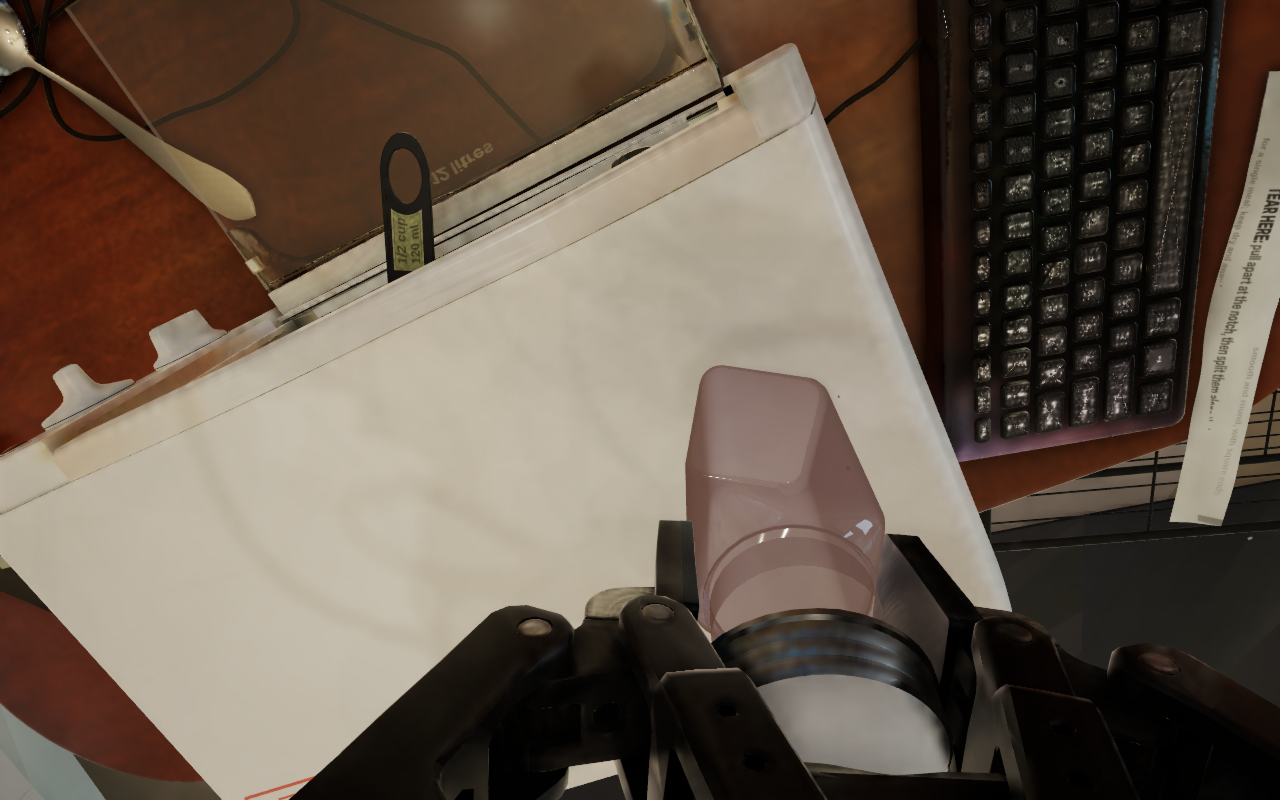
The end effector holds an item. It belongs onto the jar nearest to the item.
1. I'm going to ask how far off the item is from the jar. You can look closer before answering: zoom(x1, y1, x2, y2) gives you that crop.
zoom(560, 320, 1040, 800)
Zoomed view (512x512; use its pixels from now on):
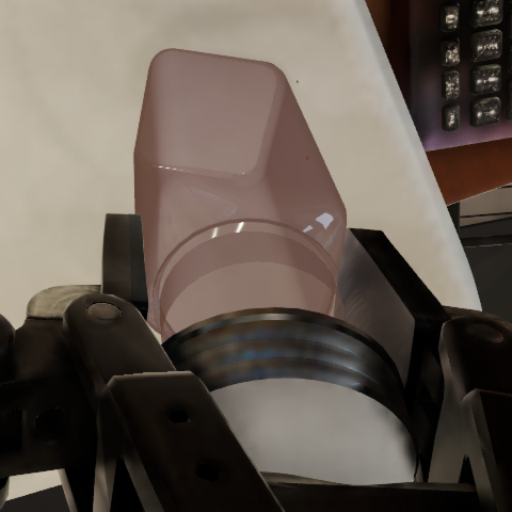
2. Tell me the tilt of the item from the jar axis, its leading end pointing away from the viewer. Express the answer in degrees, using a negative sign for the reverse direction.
-8
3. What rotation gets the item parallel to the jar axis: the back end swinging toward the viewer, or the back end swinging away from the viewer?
Toward
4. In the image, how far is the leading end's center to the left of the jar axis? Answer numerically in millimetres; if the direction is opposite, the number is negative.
0.3
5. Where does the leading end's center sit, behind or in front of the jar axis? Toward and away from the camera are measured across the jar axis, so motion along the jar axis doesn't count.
In front
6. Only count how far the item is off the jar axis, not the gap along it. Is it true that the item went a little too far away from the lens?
No
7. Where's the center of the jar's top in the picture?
x=255, y=341
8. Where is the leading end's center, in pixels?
x=263, y=404
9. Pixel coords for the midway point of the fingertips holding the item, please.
x=235, y=269
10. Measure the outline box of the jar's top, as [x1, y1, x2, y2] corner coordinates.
[162, 263, 350, 413]
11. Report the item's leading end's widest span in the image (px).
272 px
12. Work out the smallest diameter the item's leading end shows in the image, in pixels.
180 px
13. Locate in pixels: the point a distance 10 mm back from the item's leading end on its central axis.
x=271, y=458
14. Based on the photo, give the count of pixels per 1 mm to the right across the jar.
5.1
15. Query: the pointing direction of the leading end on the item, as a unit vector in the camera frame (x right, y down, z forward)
[0.06, -0.51, 0.86]
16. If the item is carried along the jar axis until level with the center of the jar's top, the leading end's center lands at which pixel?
x=247, y=299
